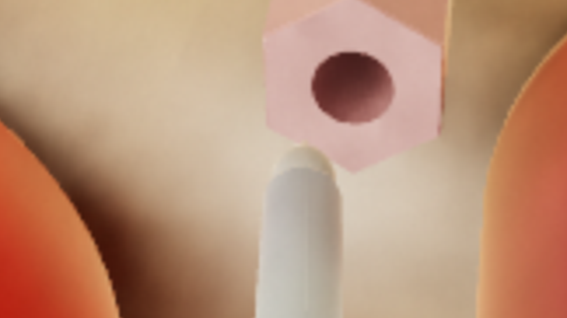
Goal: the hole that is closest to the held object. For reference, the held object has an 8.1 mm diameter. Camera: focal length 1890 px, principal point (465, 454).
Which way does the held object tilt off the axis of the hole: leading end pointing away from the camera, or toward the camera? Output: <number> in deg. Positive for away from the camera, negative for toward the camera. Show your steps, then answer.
If it were straight, the held object would be seen about 33° from end-on
It's seen about 25° from end-on
Its tail end leans 33 - 25 = 8° toward the camera, so its leading end points away from the camera
So: 8

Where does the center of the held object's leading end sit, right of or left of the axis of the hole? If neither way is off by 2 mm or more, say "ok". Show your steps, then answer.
Leading end at (304, 143), hole at (352, 88)
Gap along the axis ≈ 9.1 mm
Pushed straight in, it lands at (312, 99)
Its miss has a component of 37.6 px left
Scale that way ≈ 8.99 px/mm
Offset = 37.6 / 8.99 = 4.2 mm
So: Left
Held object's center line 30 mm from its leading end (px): (300, 279)
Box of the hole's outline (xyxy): [311, 51, 394, 124]
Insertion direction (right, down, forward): [0.04, -0.66, 0.75]
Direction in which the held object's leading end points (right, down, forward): [-0.06, -0.57, 0.82]
